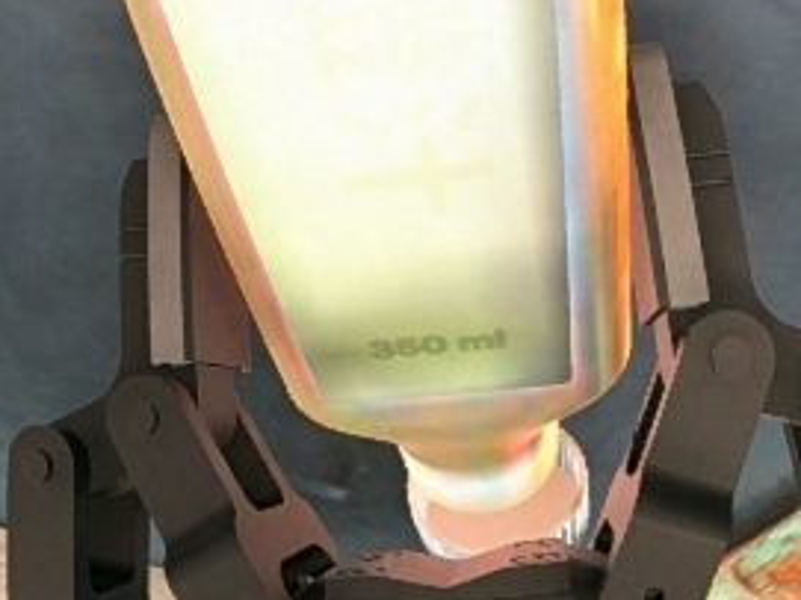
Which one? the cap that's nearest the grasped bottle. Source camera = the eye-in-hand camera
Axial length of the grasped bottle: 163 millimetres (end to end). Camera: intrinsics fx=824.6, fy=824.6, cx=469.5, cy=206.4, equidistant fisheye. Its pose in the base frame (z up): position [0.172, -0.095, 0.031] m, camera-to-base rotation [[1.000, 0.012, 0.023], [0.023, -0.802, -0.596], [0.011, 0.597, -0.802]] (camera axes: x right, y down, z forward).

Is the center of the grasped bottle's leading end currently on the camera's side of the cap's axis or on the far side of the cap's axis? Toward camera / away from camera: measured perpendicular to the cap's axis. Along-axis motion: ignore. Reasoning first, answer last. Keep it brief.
Leading end at (482, 447), cap at (496, 478)
Gap along the axis ≈ 7.4 mm
Pushed straight in, it lands at (486, 466)
Its miss has a component of 13.6 px away from the camera
Scale that way ≈ 3.6 px/mm
Offset = 13.6 / 3.6 = 3.8 mm
Final answer: far side

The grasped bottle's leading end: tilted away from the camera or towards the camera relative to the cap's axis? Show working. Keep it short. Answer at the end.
If it were straight, the grasped bottle would be seen about 37° from end-on
It's seen about 34° from end-on
Its tail end leans 37 - 34 = 3° towards the camera, so its leading end points away from the camera
Final answer: away

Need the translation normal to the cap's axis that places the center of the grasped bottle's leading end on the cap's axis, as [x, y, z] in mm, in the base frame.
[2.1, 0.3, 3.5]

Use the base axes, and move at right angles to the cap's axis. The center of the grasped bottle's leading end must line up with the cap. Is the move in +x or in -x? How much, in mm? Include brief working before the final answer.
Move right ≈ 1.6 mm, along [0.98, 0.16, -0.14]
Move away from the camera ≈ -3.8 mm, along [-0.14, -0.02, -0.99]
x: 1.6 × 0.98 + -3.8 × -0.14 = 2.1 mm
Final answer: 2.1 mm +x

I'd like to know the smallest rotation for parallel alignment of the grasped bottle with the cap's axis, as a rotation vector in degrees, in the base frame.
[-3, 0, 0]
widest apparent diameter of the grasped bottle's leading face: 151 px
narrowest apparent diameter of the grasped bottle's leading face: 123 px
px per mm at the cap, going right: 4.5
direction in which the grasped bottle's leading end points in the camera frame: [0.13, 0.76, 0.63]
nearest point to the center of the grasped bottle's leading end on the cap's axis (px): (492, 460)
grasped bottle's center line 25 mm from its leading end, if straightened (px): (466, 373)
